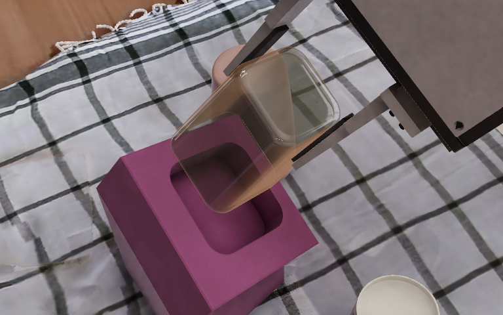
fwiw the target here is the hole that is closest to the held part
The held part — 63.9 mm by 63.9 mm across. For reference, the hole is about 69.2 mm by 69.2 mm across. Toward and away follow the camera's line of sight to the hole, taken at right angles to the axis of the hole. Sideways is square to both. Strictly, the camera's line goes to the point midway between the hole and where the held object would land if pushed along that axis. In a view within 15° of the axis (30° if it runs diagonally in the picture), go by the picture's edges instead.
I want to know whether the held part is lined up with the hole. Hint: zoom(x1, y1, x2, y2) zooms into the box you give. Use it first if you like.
zoom(80, 5, 390, 315)
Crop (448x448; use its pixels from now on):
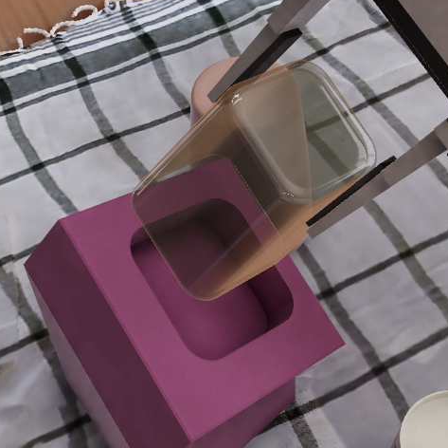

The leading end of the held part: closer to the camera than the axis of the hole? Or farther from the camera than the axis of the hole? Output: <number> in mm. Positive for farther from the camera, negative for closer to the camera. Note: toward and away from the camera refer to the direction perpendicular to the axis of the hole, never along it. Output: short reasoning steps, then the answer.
Leading end at (209, 223), hole at (214, 275)
Gap along the axis ≈ 3.8 mm
Pushed straight in, it lands at (206, 227)
Its miss has a component of 25.6 px farther from the camera
Scale that way ≈ 1.64 px/mm
Offset = 25.6 / 1.64 = 15.6 mm
Answer: 15.6

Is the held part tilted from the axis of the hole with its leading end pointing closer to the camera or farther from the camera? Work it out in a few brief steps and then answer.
Leading end at (209, 223)
50 mm back along its center line: (257, 175)
If it were straight, that would be at (265, 170)
The difference has a component of 8.6 px closer to the camera
At about 1.63 px/mm, that's 8.6 / 1.63 = 5.3 mm
Its tail end leans asin(5.3 / 50) = 6° that way, so its leading end points farther from the camera
Answer: Farther

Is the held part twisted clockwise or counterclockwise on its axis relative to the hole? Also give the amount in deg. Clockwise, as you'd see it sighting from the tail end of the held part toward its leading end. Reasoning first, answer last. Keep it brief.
Across its leading end, its midline runs from (173, 167) to (246, 280)
Matched to the hole, that would run from (175, 166) to (245, 281)
So it's rolled about 2° counterclockwise
Answer: Counterclockwise, 2 deg
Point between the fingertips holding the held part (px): (269, 161)
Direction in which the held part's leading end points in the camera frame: [-0.44, 0.41, 0.80]
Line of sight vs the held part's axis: 35 deg
